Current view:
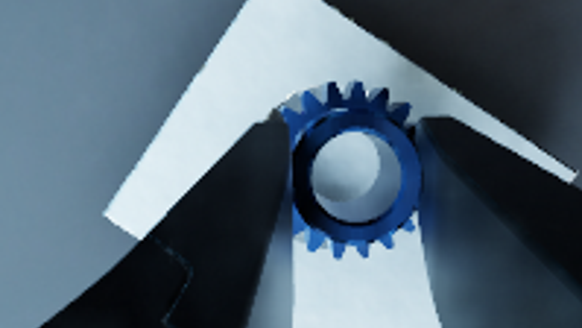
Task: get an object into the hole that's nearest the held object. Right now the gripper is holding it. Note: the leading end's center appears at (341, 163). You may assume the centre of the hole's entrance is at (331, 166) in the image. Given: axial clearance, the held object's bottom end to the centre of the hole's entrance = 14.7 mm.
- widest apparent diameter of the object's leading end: 166 px
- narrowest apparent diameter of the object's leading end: 163 px
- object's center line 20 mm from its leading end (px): (355, 178)
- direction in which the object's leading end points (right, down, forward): [-0.02, -0.02, 1.00]
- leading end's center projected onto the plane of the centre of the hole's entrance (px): (338, 157)
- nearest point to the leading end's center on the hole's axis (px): (332, 174)
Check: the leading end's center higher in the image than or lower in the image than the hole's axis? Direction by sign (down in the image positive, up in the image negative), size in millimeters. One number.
-1.4
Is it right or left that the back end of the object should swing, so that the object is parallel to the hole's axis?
left
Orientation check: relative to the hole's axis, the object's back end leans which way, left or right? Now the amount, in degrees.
right, 3°
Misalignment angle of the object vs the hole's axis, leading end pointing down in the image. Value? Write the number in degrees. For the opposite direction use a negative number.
-1
